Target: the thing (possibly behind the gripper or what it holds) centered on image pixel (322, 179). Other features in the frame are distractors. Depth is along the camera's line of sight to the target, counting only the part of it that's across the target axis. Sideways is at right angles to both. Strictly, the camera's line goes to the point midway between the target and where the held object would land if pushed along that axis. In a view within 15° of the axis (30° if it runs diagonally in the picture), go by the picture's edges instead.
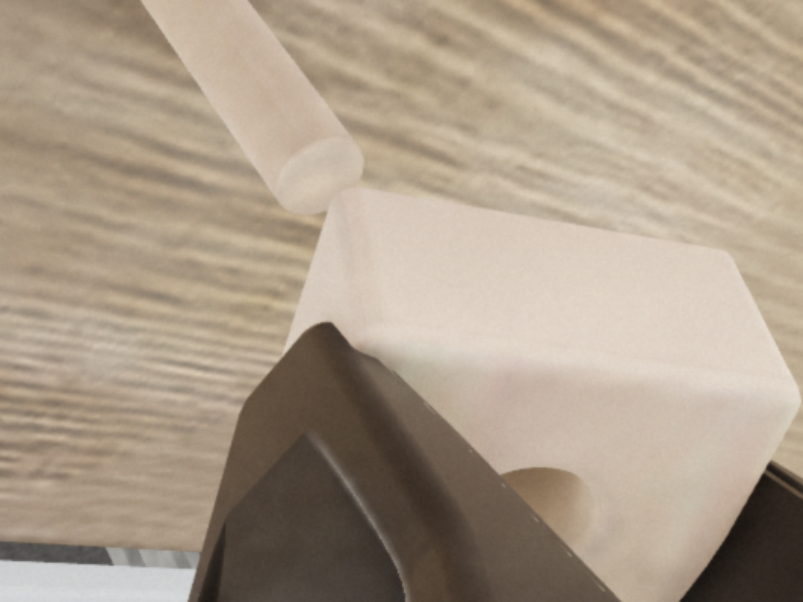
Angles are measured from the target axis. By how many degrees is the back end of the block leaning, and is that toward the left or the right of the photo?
14°, toward the left.

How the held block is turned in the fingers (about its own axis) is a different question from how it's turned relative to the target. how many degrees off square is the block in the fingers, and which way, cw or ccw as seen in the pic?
10° ccw

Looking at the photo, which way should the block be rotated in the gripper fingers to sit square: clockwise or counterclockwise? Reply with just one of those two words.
clockwise

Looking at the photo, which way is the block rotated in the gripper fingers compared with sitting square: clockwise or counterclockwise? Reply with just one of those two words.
counterclockwise

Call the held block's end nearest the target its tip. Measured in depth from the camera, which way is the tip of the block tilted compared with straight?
Away from the camera

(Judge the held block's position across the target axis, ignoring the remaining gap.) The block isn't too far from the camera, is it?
No, it isn't.

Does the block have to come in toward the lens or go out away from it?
out

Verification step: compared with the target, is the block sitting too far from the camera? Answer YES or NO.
NO
